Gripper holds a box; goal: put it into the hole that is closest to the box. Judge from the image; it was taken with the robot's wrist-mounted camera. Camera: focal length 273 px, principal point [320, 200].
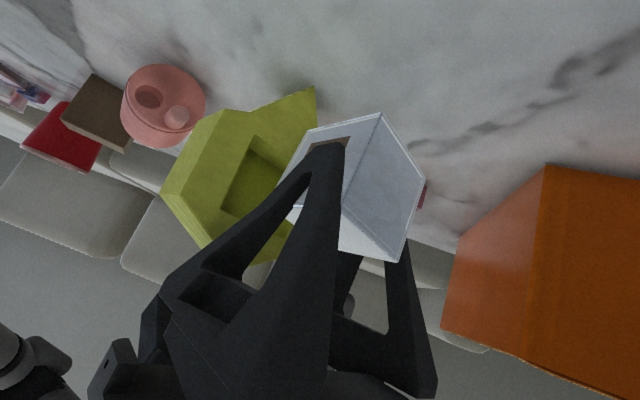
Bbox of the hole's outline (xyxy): [218, 133, 310, 239]
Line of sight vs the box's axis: 42°
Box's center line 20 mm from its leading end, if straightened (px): [346, 191]
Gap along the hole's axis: 31 mm
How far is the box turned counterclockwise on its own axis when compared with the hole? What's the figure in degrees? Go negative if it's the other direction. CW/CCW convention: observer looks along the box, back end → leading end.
-7
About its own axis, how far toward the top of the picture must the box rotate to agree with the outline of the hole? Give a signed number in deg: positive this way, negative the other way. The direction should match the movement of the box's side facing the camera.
-7
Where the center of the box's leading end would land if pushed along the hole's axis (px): [280, 189]
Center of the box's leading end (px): [316, 190]
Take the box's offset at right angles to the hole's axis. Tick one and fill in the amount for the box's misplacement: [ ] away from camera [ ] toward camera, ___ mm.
Away from camera, 7 mm
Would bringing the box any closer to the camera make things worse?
No
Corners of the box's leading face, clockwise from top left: [307, 129], [354, 180], [324, 247], [264, 204]
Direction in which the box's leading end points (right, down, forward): [-0.68, -0.03, 0.73]
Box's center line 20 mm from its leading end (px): [345, 191]
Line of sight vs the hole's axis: 33°
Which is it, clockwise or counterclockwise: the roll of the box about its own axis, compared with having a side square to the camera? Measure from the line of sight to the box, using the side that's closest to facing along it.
Clockwise
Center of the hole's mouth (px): [270, 189]
